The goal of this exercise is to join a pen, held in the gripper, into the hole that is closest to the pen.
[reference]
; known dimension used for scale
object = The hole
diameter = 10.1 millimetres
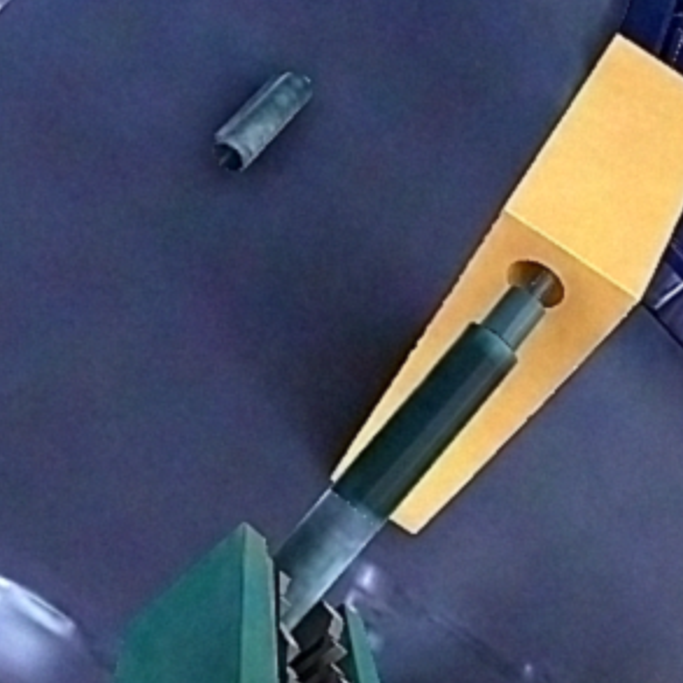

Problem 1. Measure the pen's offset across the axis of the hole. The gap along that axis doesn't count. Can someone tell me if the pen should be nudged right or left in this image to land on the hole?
It should be nudged left.
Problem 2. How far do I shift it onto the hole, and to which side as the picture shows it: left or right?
1.1 mm to the left
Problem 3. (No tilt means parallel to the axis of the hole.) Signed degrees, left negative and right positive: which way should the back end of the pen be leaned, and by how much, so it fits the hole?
+8°
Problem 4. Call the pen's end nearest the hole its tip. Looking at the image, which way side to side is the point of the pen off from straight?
Right
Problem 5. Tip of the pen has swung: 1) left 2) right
2
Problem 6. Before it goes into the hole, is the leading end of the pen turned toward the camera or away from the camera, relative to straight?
toward
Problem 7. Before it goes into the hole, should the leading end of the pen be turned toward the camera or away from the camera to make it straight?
away
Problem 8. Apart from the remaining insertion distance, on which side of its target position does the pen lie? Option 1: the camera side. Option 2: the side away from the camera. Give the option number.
1
